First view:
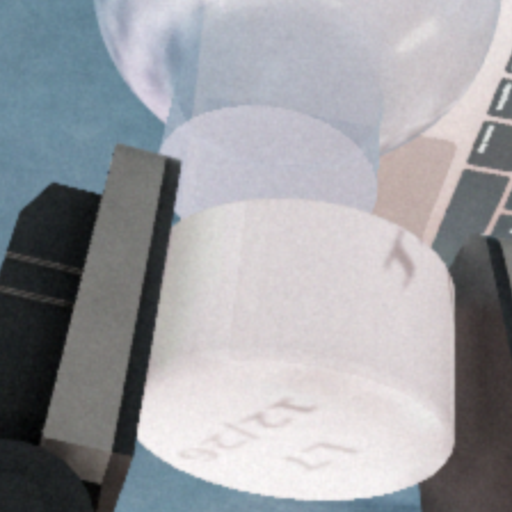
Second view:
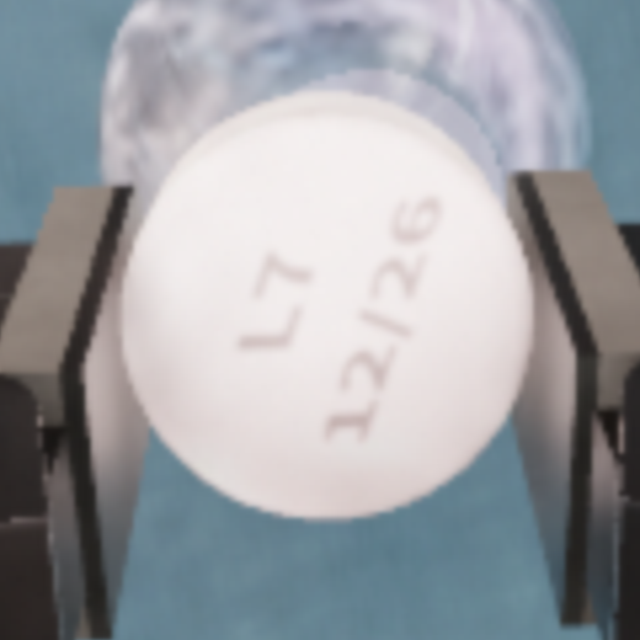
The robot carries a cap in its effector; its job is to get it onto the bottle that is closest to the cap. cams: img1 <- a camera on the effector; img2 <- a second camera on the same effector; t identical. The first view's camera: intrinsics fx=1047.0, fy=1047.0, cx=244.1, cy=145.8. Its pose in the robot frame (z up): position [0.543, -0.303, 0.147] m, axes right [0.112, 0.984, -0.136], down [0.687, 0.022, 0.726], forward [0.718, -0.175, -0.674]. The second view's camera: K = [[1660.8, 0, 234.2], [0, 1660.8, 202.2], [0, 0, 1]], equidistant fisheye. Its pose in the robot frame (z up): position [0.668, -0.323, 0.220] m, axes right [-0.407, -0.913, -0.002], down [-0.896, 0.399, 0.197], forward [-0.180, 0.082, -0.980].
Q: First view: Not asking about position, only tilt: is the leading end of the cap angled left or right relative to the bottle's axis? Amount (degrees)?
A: Left, 1 deg

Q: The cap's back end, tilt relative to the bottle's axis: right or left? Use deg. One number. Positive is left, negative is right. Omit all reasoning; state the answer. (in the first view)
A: -1

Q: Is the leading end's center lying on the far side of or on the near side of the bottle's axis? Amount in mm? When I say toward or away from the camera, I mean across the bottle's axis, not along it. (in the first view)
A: Near side, 1.9 mm

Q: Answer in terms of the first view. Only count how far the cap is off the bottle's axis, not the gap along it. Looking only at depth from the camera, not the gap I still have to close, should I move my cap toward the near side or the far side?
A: Toward the far side.

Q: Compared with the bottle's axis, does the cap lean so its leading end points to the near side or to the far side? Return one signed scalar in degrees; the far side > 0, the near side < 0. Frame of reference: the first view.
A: -4

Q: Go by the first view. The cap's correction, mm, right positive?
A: -5.3 mm

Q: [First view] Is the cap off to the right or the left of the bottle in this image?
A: The right
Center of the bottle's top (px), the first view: x=265, y=184
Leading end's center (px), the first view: x=299, y=286
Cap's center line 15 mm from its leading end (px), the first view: x=285, y=419
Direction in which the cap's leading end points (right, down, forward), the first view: [0.12, -0.78, 0.62]
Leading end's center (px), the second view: x=325, y=279
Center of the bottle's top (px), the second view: x=367, y=207
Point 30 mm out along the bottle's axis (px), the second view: x=397, y=286
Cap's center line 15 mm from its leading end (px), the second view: x=328, y=314
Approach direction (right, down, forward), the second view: [0.00, -0.20, 0.98]
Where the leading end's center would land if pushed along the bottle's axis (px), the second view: x=317, y=240
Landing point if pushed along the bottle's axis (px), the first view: x=312, y=180

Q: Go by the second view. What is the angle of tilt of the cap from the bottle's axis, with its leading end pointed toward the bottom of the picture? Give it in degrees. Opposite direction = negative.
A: 4
